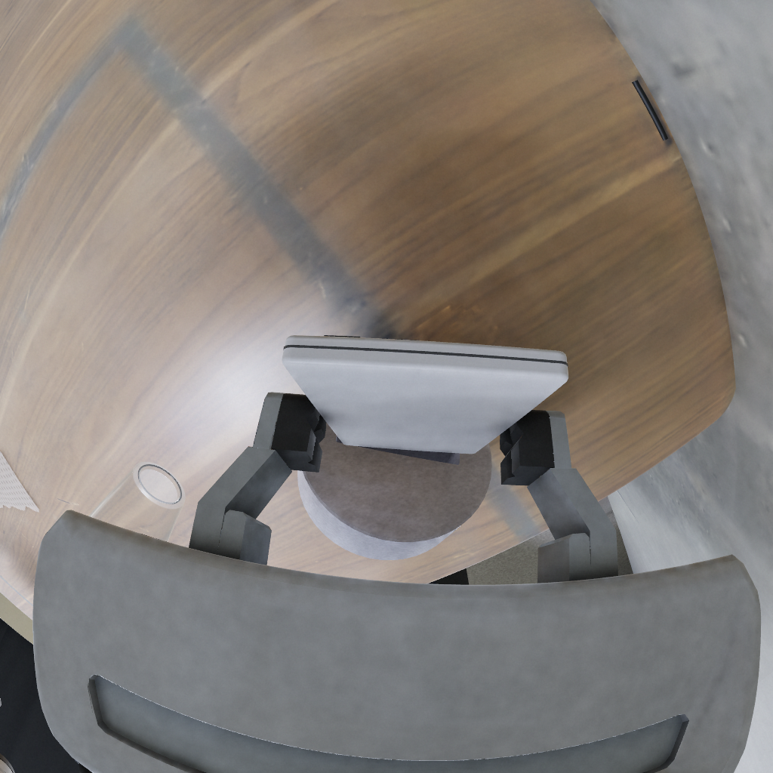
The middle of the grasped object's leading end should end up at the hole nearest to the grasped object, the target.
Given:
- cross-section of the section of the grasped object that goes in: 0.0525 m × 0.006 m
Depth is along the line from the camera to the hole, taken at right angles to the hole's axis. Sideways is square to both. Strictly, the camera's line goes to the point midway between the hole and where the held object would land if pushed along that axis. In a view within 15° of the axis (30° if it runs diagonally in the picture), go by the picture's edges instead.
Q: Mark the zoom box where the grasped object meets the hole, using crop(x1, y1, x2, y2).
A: crop(160, 180, 550, 570)
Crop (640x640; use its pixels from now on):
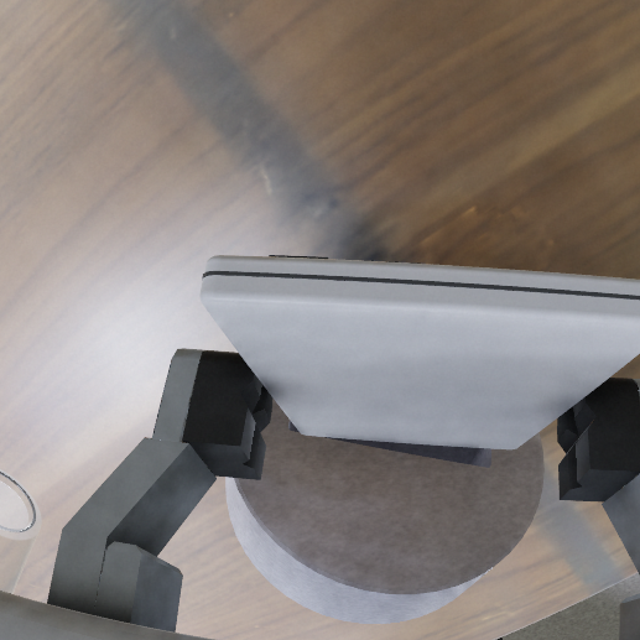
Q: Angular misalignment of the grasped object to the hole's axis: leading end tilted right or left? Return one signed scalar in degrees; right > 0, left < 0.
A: +3
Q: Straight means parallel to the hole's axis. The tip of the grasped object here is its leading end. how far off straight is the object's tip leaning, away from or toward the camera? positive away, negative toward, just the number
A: +22°
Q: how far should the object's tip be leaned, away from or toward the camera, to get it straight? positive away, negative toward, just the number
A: -22°
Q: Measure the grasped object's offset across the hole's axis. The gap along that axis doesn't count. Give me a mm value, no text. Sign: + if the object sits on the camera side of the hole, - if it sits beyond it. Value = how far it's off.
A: 12.5
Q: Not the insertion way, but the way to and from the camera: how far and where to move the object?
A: 12.5 mm farther from the camera
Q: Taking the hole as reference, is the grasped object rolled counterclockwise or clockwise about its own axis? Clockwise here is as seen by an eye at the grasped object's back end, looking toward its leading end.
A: counterclockwise
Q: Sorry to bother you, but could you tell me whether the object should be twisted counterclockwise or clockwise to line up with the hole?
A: Clockwise
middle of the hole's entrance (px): (393, 433)
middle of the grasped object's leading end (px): (407, 432)
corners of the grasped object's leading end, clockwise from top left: (303, 411), (512, 427), (511, 451), (300, 435)
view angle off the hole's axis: 33°
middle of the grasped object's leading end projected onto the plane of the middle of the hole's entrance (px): (386, 473)
